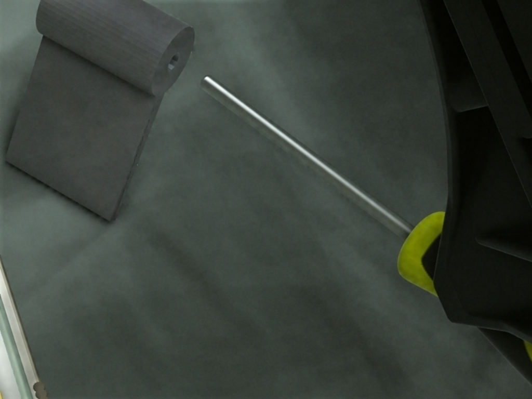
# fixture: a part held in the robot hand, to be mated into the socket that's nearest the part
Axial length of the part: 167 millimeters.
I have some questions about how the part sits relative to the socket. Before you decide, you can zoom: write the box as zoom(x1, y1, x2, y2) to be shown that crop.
zoom(130, 20, 280, 170)
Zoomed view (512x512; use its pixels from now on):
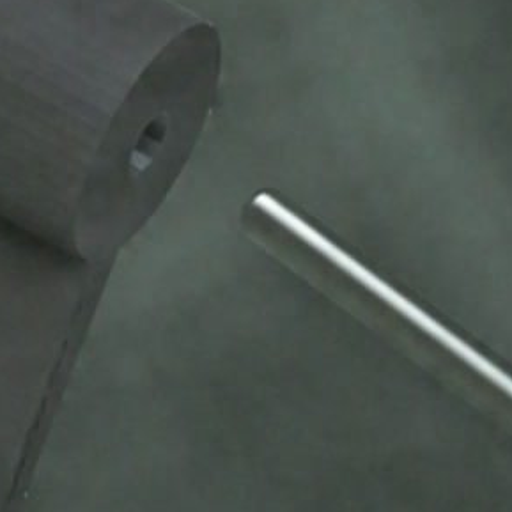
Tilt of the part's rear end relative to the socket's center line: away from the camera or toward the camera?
Toward
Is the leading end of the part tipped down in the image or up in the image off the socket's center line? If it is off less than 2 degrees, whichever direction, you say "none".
Up
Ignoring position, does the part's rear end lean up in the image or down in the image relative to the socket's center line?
Down
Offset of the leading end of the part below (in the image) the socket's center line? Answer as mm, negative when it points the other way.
0.5
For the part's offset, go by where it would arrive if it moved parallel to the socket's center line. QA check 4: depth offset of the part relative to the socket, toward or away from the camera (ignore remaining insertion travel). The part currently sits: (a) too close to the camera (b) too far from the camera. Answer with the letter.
b
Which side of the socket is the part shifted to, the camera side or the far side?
The far side, 10.8 mm.
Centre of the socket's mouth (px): [148, 143]
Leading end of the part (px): [252, 206]
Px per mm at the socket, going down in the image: 12.2
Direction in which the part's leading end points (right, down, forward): [-0.74, -0.56, 0.37]
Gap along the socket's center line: 7.1 mm
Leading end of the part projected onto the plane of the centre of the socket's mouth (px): [182, 168]
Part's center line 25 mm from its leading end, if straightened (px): [505, 344]
